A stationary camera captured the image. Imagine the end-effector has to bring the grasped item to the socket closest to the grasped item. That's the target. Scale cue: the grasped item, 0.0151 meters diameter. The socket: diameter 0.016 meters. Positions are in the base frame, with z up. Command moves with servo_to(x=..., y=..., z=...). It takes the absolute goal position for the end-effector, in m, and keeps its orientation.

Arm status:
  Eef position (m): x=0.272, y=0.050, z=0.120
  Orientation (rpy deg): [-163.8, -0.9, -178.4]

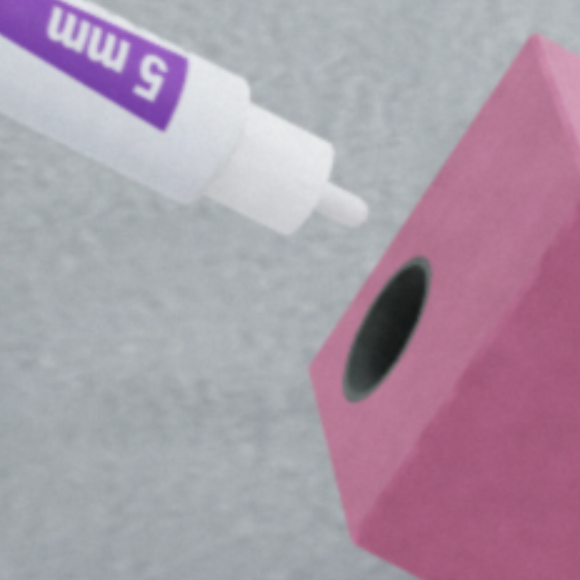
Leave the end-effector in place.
servo_to(x=0.272, y=0.050, z=0.120)
